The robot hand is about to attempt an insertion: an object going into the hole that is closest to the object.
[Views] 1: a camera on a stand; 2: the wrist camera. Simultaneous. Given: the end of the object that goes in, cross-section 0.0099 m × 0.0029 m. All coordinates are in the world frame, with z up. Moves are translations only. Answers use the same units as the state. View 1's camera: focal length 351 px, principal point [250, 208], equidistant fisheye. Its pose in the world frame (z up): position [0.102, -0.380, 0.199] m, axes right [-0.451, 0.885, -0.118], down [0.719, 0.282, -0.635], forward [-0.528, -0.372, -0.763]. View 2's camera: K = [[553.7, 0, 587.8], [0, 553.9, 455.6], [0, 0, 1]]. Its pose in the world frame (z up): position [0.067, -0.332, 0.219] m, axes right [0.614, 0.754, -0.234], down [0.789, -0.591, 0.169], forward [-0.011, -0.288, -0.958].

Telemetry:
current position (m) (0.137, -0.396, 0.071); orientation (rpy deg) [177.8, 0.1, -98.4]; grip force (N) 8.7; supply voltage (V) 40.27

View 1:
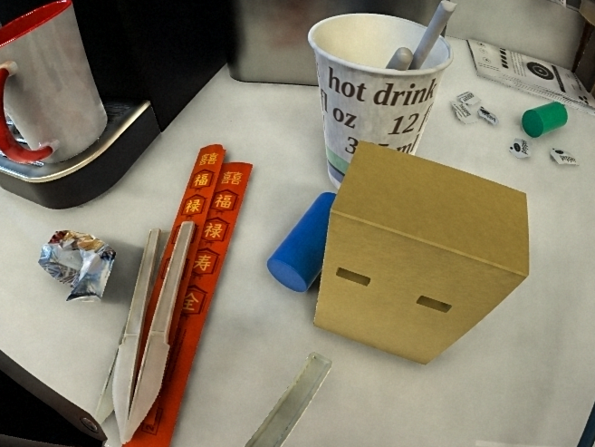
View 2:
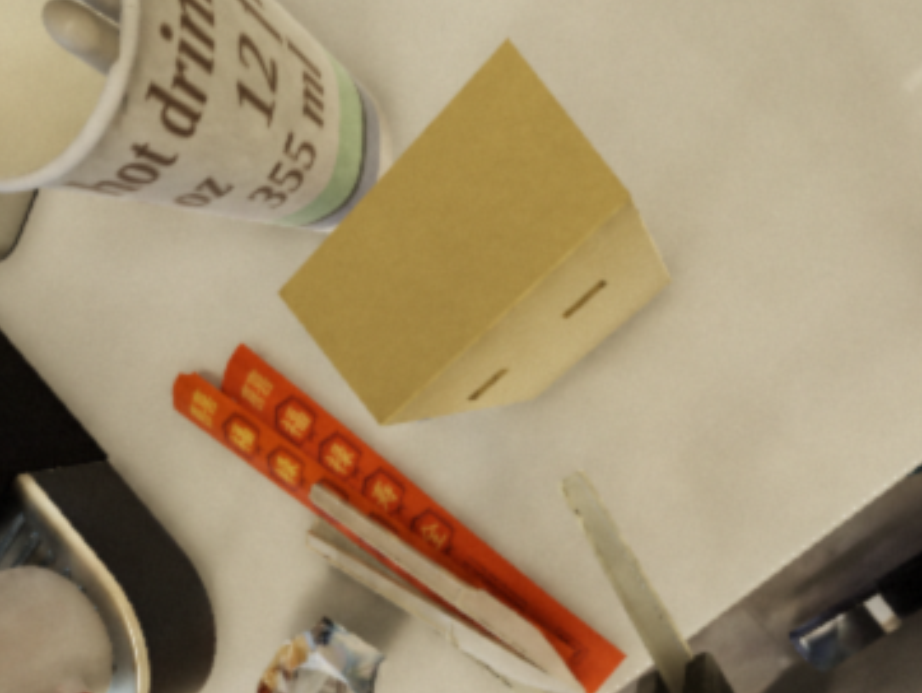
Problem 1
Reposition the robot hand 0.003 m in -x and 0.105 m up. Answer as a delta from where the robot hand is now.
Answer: (-0.003, 0.000, 0.105)
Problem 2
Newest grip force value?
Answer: 8.7 N
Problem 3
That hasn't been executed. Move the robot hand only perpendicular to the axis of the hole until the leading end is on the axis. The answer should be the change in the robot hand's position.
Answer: (0.000, -0.001, 0.005)
